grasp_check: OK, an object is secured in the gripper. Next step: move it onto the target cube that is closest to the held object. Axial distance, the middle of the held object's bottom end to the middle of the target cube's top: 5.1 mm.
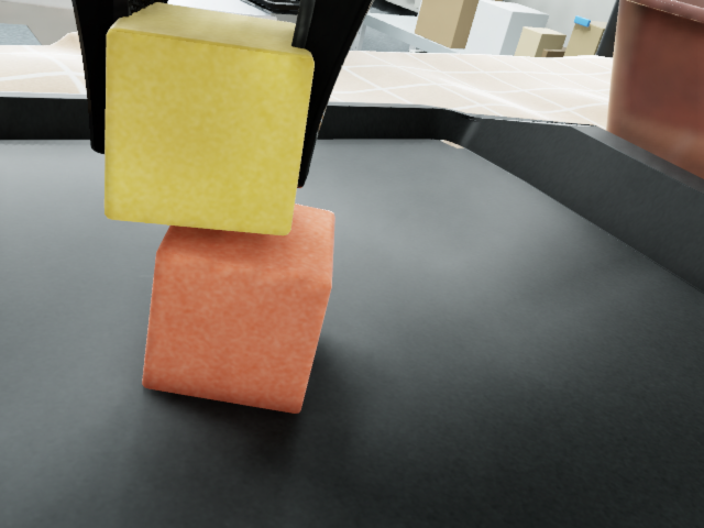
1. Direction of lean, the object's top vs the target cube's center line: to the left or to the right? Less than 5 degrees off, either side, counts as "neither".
neither

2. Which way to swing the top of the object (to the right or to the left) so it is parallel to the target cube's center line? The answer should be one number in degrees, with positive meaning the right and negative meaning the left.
3

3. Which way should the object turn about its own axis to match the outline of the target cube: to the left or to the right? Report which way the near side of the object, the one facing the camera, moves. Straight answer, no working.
Left

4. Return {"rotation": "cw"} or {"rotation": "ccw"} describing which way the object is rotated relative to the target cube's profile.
{"rotation": "ccw"}

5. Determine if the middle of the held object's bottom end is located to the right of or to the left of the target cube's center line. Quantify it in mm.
Left, 11.7 mm

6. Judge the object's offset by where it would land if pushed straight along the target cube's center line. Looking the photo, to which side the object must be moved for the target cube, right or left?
Right

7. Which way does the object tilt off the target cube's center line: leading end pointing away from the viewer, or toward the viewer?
Toward

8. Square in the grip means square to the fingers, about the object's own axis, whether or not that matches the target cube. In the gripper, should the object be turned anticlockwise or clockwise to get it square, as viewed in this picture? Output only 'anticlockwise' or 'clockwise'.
clockwise

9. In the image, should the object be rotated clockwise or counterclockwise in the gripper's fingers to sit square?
clockwise

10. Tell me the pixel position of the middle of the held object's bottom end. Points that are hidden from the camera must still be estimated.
(203, 195)

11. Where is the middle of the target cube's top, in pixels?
(255, 226)

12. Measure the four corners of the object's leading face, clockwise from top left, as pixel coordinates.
(128, 157), (281, 174), (290, 239), (102, 221)

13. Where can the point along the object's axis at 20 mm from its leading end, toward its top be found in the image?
(210, 101)

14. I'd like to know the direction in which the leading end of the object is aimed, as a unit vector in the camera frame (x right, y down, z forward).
[-0.17, 0.88, 0.44]

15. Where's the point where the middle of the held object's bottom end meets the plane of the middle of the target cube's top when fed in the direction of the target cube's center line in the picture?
(200, 217)
